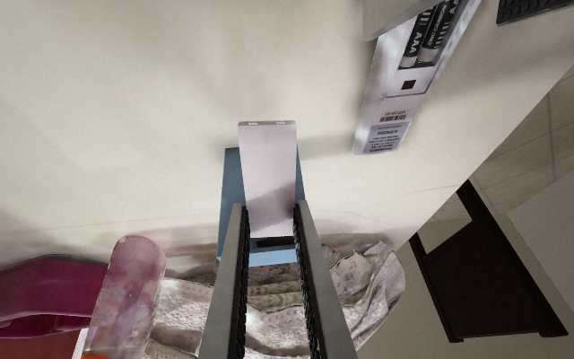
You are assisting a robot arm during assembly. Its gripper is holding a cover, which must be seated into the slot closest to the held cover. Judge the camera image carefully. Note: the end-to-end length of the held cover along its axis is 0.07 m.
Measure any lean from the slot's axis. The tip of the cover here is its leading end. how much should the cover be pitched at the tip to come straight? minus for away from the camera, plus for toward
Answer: -19°

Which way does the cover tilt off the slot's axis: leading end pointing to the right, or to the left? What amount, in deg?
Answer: 9° left

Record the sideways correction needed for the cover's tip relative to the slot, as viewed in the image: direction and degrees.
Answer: Right, 9°

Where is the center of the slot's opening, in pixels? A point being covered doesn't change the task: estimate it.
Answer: (278, 240)

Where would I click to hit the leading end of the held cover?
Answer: (271, 235)

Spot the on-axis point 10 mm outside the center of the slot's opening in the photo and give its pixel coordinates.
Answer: (276, 234)

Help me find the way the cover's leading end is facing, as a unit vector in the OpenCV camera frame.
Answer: [-0.01, 0.82, 0.57]

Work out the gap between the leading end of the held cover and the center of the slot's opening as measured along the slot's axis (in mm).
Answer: 9

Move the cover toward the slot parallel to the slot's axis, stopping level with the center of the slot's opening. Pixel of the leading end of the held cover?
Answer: (273, 241)

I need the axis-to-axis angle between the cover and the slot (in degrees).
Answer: 21
